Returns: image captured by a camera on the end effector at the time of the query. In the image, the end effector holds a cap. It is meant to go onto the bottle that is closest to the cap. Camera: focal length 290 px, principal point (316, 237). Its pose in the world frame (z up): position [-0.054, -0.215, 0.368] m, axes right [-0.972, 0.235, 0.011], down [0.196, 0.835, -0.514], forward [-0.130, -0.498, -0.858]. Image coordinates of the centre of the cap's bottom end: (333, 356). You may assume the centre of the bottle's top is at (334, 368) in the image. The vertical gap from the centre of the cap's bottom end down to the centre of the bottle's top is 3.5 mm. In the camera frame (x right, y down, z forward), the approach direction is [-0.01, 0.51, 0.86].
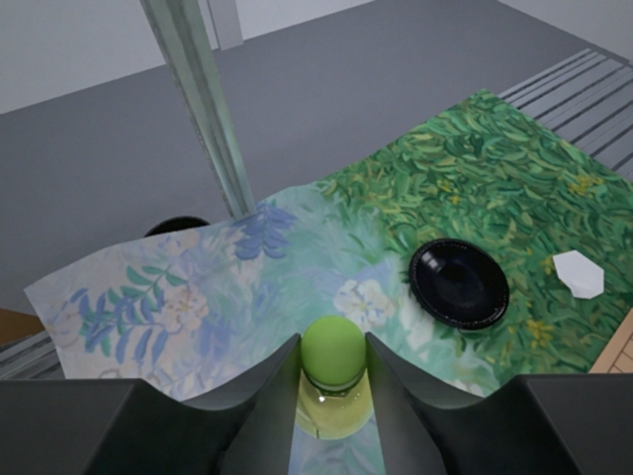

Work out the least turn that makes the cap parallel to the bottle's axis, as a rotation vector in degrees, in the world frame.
[-2, -4, 0]
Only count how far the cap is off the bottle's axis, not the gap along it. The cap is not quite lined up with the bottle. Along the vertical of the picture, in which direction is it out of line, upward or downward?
Upward
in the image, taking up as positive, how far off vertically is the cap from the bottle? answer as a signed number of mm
+4.9 mm
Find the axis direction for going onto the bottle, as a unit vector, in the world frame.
[0.00, 0.00, -1.00]
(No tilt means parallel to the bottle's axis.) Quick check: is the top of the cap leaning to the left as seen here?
Yes.
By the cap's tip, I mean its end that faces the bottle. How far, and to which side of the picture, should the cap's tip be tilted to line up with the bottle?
4° to the left
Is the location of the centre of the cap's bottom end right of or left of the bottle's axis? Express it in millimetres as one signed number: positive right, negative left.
-0.5
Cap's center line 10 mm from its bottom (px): (333, 352)
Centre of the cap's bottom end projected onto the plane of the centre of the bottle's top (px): (333, 357)
